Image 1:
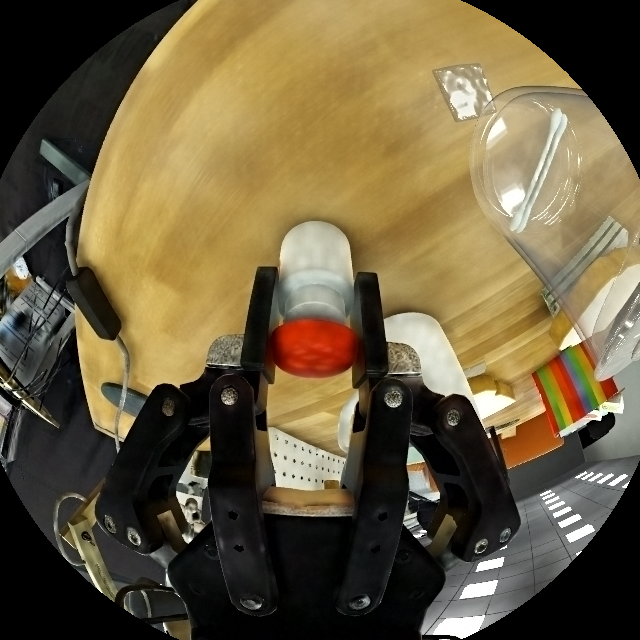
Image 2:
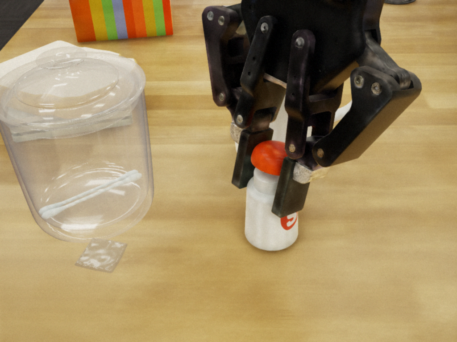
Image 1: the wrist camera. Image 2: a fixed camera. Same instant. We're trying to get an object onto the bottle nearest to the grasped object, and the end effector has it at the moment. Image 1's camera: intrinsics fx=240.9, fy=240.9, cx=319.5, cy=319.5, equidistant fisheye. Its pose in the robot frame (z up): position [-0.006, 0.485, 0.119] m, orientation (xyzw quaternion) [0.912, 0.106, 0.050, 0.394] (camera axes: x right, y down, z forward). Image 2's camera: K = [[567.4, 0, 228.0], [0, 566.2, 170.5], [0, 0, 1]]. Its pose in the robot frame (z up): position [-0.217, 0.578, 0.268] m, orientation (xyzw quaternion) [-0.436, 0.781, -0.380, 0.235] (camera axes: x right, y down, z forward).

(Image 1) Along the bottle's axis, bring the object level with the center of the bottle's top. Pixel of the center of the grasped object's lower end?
x=314, y=331
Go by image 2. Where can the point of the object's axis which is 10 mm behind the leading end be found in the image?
x=278, y=149
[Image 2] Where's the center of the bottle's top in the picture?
x=272, y=171
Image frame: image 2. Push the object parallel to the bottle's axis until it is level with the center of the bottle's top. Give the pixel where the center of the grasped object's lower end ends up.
x=275, y=169
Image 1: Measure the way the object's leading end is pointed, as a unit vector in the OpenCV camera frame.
[0.02, -0.87, 0.49]
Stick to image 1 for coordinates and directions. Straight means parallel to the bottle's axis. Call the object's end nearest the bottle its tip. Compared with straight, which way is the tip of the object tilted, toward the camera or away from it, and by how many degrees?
Toward the camera, 13.7°
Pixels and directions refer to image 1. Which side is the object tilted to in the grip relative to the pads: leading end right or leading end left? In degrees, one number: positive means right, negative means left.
-0.4
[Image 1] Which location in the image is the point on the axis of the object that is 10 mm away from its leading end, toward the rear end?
x=313, y=367
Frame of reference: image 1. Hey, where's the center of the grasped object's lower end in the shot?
x=314, y=339
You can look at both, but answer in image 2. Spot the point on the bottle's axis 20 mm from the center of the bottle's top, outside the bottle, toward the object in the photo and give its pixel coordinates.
x=272, y=143
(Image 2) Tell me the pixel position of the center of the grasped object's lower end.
x=275, y=164
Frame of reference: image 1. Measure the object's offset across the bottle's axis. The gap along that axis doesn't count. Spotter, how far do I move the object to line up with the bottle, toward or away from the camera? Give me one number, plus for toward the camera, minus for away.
+2.4 mm
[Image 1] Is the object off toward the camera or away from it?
away
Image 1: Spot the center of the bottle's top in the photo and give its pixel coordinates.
x=314, y=326
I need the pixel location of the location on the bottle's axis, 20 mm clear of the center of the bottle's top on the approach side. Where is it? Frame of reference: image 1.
x=314, y=377
